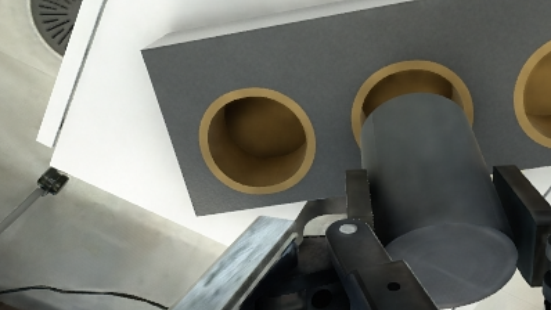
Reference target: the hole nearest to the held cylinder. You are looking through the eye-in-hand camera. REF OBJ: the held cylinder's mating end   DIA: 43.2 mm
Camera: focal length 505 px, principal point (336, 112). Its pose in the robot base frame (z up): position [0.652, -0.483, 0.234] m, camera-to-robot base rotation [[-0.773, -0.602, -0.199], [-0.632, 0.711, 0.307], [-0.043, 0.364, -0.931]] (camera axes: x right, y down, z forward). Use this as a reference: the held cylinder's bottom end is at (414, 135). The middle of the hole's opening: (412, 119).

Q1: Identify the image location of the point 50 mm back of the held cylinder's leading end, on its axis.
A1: (437, 238)

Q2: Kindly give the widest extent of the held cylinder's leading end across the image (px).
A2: 110 px

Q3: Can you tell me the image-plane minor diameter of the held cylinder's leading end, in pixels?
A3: 83 px

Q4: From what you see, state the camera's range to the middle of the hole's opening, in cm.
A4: 21.7 cm

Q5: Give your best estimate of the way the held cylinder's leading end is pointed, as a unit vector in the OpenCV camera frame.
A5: [-0.02, -0.61, 0.80]

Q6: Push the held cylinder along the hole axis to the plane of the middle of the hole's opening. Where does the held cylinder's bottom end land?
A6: (410, 118)

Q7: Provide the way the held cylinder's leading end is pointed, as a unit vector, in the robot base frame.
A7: [0.22, -0.17, -0.96]

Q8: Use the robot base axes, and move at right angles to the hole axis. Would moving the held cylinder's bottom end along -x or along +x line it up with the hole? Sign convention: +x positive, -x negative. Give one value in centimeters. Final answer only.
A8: -0.09

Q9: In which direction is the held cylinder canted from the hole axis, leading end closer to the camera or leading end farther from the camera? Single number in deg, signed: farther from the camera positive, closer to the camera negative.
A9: -16

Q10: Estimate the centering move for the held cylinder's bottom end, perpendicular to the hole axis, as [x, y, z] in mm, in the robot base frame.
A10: [-0.9, -0.2, 0.0]

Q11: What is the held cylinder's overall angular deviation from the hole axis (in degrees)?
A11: 16 degrees
